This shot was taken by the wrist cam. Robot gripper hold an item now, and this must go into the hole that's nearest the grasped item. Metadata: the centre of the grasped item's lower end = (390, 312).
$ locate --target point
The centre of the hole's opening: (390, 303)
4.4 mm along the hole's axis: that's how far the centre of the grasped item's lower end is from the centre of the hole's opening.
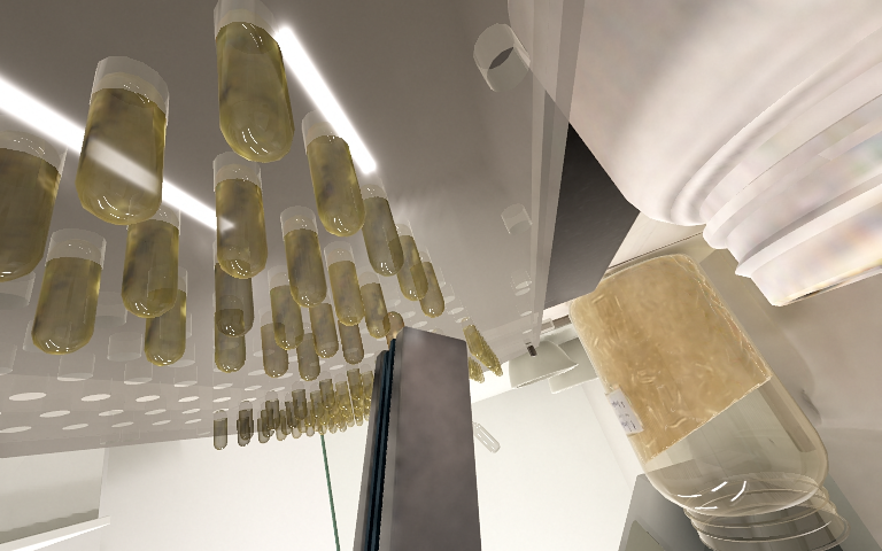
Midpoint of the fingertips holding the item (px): (419, 351)
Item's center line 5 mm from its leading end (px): (394, 327)
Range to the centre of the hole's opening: 10.9 cm
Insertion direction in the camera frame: [-0.29, -0.86, 0.41]
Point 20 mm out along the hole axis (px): (406, 364)
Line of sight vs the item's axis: 65°
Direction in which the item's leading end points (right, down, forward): [-0.29, -0.83, 0.48]
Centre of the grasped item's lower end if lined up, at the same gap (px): (394, 316)
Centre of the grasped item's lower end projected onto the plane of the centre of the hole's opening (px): (387, 299)
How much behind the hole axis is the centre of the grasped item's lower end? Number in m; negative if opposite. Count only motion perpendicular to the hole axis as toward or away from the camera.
-0.0039
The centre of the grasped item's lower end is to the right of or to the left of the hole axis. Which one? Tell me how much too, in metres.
0.0007 m left
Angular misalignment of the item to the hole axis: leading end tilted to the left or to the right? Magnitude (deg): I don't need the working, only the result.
1° right
